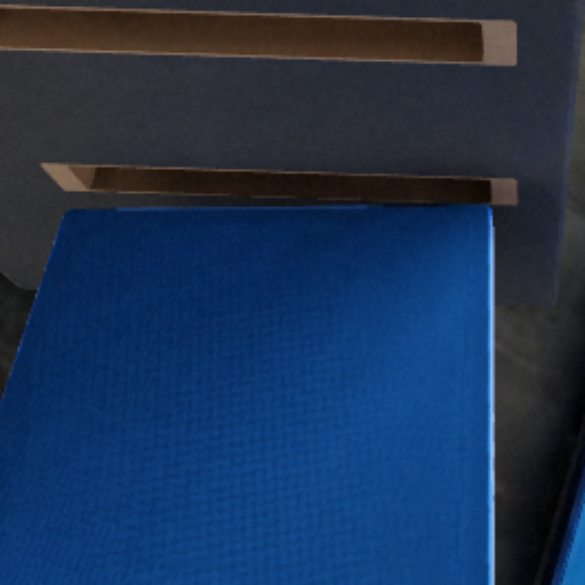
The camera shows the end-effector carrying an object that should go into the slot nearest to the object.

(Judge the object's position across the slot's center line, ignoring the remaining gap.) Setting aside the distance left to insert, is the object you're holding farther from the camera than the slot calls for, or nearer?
Nearer

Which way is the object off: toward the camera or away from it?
Toward the camera, 3.5 mm.

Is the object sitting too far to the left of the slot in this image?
No

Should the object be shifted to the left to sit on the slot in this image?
Yes
